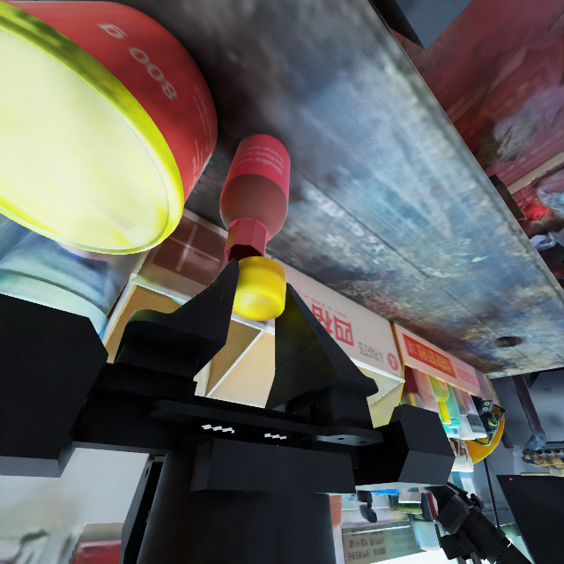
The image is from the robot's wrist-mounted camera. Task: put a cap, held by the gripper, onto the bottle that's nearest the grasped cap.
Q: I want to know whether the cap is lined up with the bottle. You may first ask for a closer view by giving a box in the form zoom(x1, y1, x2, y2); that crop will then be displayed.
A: zoom(190, 230, 330, 370)
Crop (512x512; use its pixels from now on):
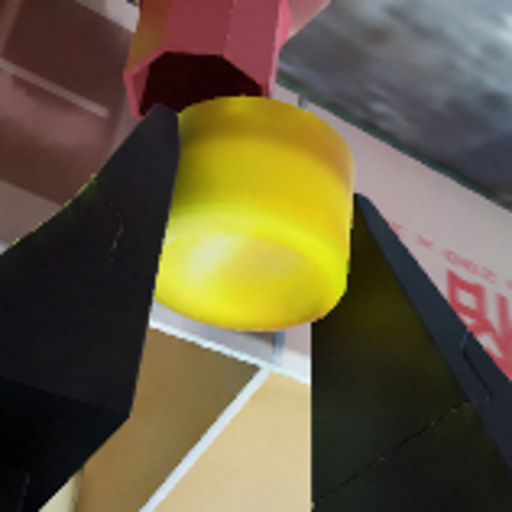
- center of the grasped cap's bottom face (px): (257, 155)
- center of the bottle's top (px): (198, 99)
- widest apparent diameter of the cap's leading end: 190 px
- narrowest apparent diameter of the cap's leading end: 119 px
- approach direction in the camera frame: [0.05, -0.79, 0.61]
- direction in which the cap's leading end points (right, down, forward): [0.07, -0.79, 0.61]
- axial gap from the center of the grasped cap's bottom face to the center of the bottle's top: 15 mm
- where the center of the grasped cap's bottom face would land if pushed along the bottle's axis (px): (266, 93)
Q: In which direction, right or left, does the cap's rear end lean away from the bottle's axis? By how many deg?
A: left, 1°
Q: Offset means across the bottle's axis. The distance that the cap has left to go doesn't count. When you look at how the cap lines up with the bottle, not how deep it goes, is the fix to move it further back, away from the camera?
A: Yes
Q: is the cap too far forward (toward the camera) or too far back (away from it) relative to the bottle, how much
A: too far forward, 5 mm
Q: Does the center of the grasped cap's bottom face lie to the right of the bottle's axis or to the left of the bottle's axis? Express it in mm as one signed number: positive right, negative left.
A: +12
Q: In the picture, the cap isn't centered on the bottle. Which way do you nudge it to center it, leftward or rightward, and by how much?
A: Leftward, 12 mm
